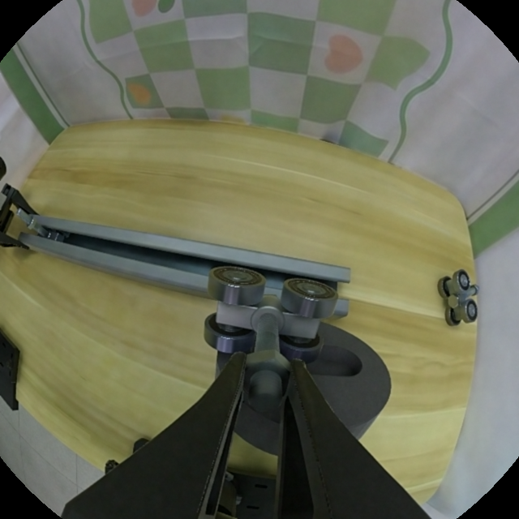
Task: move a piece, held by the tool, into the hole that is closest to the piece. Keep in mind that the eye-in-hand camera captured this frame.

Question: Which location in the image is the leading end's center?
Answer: [262, 344]
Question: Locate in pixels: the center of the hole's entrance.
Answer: [309, 357]
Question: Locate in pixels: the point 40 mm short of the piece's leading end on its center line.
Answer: [273, 291]
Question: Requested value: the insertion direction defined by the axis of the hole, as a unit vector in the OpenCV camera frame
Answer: [-0.17, 0.96, 0.24]
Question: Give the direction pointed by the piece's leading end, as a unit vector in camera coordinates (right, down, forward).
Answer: [-0.17, 0.96, 0.24]
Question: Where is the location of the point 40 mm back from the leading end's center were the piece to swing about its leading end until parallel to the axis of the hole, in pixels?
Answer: [273, 291]
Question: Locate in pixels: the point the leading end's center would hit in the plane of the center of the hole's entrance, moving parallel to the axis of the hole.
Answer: [261, 348]
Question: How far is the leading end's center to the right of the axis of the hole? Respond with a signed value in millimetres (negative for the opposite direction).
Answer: -34
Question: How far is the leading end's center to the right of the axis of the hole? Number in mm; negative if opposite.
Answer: -34
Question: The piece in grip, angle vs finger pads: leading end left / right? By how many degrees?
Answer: Left, 2.1°
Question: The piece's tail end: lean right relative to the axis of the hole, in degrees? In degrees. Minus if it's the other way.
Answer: 0.1
